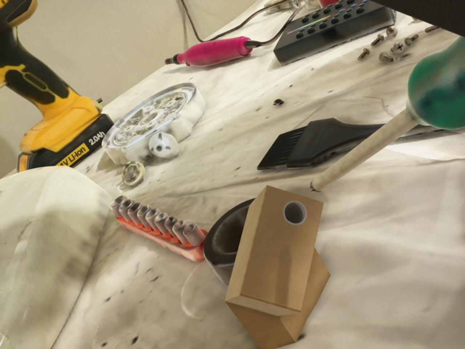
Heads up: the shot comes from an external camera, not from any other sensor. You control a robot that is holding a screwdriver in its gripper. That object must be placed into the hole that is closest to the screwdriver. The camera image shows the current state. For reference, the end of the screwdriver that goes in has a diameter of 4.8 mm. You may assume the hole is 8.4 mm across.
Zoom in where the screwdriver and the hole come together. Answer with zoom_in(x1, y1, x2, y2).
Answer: zoom_in(260, 160, 360, 260)
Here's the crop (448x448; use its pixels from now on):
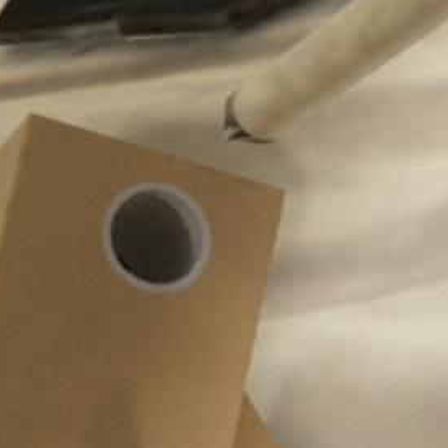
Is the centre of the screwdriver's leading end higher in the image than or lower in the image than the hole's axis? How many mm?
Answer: higher, 3.4 mm
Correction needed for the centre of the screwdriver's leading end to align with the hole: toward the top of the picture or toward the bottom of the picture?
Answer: down
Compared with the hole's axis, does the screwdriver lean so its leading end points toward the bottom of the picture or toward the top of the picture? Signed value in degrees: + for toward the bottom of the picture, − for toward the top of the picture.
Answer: 0.0
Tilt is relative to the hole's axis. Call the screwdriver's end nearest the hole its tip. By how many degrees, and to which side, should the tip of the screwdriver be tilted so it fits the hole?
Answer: 2.8° to the right
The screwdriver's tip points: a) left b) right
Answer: a
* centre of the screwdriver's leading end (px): (230, 133)
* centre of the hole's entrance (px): (156, 236)
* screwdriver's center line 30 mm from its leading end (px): (388, 19)
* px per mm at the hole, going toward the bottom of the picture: 11.2
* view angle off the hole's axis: 20.5 deg
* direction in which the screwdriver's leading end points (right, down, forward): [-0.21, 0.28, 0.94]
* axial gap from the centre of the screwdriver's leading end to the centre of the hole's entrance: 22.7 mm
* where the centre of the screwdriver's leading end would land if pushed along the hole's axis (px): (151, 199)
